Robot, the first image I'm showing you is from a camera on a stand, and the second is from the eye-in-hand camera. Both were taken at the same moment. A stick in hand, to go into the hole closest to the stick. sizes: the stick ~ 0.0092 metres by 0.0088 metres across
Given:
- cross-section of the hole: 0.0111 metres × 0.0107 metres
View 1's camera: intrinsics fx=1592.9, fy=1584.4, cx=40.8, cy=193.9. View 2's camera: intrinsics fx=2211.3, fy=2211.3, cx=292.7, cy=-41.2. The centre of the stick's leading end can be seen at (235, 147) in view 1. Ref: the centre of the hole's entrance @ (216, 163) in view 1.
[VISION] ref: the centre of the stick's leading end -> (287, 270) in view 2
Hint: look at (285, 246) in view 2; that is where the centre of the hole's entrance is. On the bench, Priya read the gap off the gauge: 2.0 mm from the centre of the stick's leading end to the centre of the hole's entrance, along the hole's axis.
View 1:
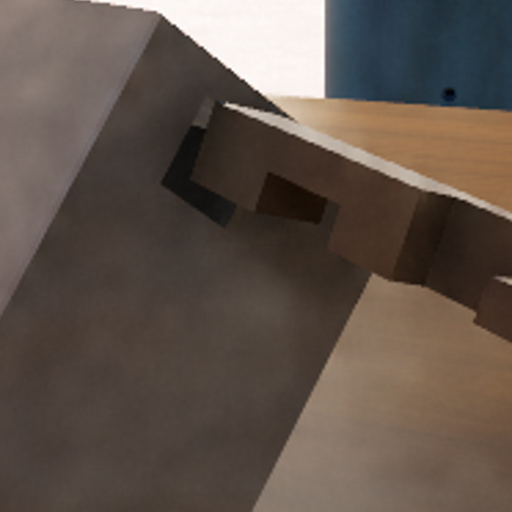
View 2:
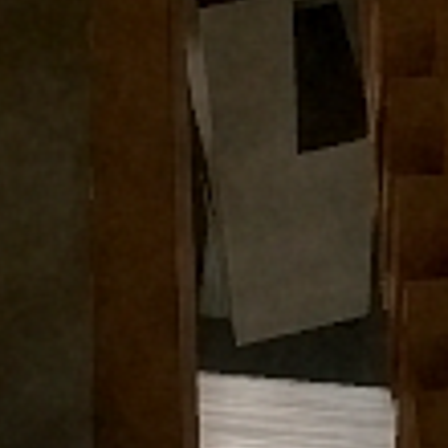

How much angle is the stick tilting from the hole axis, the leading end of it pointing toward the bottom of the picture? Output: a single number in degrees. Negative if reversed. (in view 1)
-7
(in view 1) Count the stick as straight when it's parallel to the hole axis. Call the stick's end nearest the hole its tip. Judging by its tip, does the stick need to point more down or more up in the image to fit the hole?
down
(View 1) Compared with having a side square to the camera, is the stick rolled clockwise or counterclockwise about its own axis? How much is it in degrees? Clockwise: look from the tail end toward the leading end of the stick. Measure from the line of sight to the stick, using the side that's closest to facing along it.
counterclockwise, 10 deg
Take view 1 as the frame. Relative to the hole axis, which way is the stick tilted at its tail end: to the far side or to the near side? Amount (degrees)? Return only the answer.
near side, 1 deg
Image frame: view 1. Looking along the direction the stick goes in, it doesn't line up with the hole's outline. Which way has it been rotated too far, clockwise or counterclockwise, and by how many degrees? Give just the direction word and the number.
counterclockwise 19
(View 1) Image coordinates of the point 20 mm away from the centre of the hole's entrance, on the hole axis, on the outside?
(349, 199)
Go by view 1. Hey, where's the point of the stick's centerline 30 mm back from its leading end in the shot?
(434, 239)
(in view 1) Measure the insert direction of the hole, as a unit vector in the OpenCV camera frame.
[-0.56, -0.19, 0.80]
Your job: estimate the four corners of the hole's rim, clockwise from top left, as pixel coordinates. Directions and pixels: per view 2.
(214, 165), (370, 179), (358, 328), (198, 314)
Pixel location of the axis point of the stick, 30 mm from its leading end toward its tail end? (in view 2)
(279, 90)
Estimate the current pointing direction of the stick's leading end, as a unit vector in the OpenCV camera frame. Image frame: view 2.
[0.01, 0.47, 0.88]
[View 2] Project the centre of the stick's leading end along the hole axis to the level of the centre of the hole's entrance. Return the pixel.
(287, 277)
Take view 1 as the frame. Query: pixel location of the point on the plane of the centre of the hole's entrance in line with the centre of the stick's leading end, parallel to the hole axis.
(223, 144)
